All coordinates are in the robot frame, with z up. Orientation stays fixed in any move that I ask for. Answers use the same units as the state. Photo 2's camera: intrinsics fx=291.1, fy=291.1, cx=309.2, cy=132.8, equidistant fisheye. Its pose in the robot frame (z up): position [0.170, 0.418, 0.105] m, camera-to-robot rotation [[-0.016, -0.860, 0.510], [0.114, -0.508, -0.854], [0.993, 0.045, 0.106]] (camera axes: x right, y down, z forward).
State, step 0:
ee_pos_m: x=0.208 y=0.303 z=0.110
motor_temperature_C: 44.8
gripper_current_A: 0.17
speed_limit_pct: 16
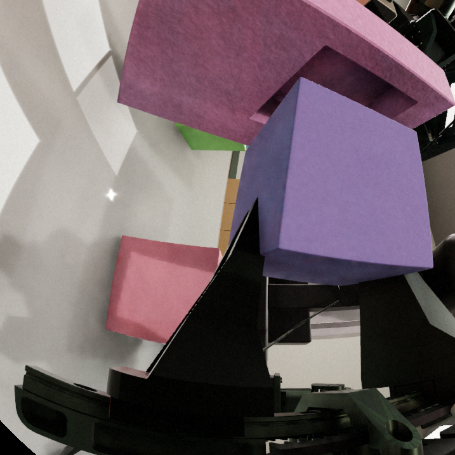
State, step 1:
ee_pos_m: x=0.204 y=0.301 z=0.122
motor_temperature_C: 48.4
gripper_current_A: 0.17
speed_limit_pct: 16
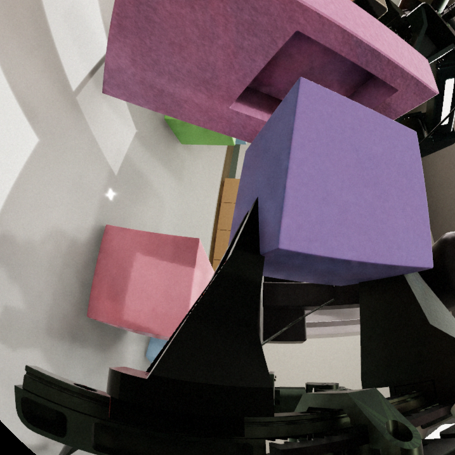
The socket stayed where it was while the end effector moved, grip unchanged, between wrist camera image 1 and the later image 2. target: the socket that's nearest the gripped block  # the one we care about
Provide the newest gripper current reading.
0.17 A

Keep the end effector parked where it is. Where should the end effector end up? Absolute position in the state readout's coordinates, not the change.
x=0.204 y=0.301 z=0.122

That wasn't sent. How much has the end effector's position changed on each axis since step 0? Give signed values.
x=-0.004 y=-0.002 z=0.012
